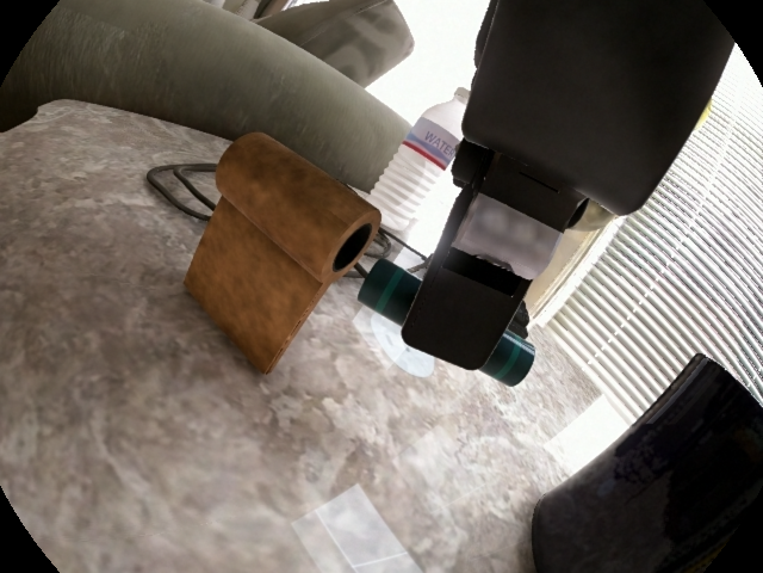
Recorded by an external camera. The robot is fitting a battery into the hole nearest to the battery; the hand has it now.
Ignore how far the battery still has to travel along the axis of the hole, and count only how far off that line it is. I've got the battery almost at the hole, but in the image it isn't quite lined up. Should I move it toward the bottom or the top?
top
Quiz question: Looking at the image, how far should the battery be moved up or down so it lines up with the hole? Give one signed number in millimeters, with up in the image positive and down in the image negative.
+4 mm
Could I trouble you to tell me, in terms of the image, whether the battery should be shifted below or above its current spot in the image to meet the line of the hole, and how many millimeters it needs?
Above, 4 mm
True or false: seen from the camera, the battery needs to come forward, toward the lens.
True
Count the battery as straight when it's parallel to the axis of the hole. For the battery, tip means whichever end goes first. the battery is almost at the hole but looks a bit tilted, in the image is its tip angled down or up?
its tip is angled down.
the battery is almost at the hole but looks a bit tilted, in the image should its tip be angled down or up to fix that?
its tip should be angled up.
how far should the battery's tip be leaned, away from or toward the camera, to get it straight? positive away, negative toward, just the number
+4°
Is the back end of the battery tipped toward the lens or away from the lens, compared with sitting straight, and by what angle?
Away from the lens, 4°
